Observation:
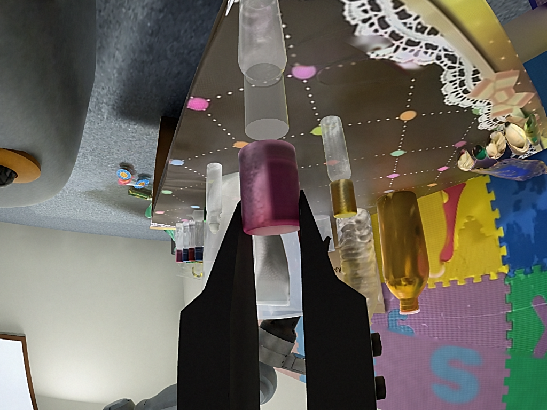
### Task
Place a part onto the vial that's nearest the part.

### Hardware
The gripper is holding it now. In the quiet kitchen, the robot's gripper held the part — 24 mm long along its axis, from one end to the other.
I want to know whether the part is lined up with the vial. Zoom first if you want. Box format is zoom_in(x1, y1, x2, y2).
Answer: zoom_in(170, 90, 360, 280)
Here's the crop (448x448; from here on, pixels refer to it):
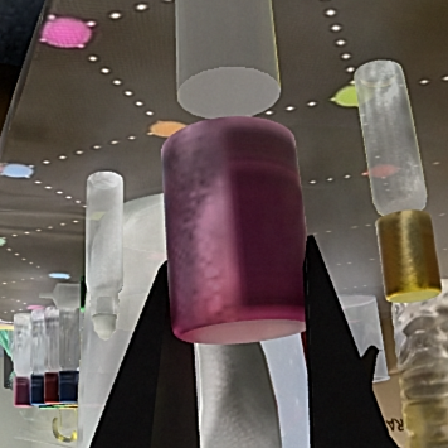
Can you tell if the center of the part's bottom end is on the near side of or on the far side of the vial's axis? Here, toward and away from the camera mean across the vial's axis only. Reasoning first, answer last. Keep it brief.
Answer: Leading end at (228, 147), vial at (228, 94)
Gap along the axis ≈ 4.5 mm
Pushed straight on, it lands at (226, 116)
Its miss has a component of 21.8 px to the far side
Scale that way ≈ 3.98 px/mm
Offset = 21.8 / 3.98 = 5.5 mm
Final answer: far side
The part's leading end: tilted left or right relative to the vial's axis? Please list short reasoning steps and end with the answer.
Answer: Leading end at (228, 147)
20 mm back along its center line: (242, 303)
If it were straight, that would be at (237, 304)
The difference has a component of 4.6 px right
At about 8.63 px/mm, that's 4.6 / 8.63 = 0.5 mm
Its rear end leans asin(0.5 / 20) = 1° that way, so its leading end points left
Final answer: left
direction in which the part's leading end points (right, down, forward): [-0.09, -0.96, 0.27]
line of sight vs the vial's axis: 59°
